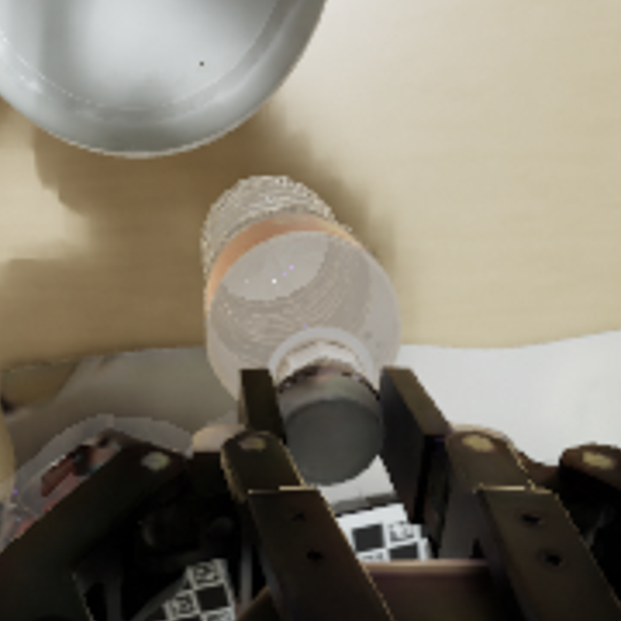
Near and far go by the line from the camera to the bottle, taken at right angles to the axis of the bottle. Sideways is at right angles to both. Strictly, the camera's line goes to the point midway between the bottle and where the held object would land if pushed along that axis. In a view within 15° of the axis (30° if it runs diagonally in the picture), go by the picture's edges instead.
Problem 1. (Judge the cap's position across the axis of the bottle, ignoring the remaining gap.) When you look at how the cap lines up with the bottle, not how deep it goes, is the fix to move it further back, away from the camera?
Yes

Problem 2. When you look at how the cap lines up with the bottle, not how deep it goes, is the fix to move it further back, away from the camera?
Yes

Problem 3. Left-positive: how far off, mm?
3.0 mm

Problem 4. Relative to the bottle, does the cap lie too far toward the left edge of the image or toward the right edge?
It lies too far toward the left edge.

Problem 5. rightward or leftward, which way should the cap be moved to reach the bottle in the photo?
rightward
